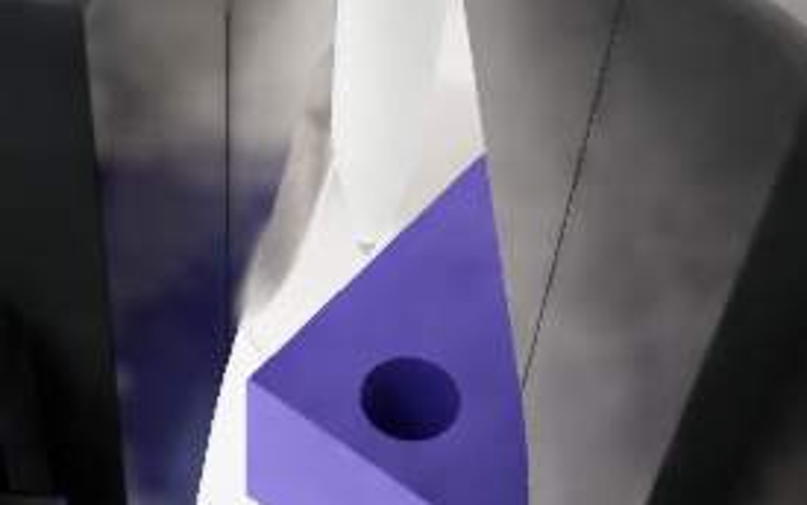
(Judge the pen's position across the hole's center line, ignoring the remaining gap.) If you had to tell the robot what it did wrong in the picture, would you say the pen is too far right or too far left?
I'd say it's too far left.
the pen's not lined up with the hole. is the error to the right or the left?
to the left
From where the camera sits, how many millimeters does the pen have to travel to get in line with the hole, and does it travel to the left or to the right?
7 mm, to the right
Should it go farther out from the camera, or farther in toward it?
Farther in toward the camera, 9 mm.
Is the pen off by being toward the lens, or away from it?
Away from the lens, 9 mm.
